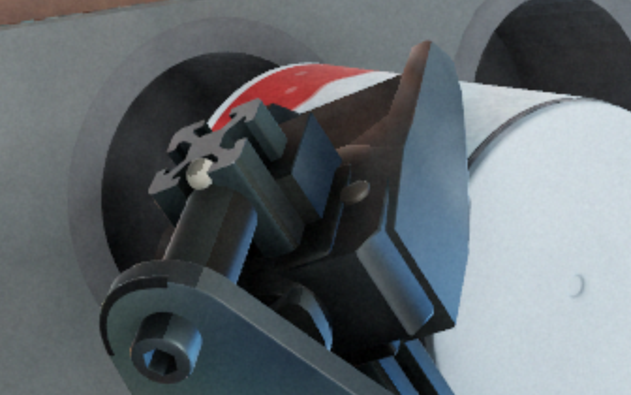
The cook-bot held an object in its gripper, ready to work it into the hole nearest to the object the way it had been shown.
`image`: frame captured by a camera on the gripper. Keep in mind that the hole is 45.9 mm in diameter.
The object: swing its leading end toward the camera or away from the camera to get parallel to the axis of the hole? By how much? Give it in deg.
Away, 1.1 degrees
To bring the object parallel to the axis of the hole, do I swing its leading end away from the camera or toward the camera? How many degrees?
Away, 1.1 degrees
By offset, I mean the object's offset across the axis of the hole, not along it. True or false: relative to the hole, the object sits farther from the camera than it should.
True
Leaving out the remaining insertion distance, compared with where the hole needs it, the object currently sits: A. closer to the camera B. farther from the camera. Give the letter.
B
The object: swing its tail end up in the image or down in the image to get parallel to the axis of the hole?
Up
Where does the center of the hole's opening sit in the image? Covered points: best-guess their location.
x=229, y=193
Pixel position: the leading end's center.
x=297, y=203
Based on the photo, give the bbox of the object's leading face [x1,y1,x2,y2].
[174, 62, 409, 342]
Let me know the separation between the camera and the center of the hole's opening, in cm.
22.8 cm
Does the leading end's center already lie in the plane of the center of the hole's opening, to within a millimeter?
No
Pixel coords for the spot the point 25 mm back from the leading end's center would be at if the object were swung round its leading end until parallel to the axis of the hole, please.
x=396, y=213
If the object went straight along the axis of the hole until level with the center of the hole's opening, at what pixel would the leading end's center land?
x=252, y=198
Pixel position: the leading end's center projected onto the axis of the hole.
x=274, y=197
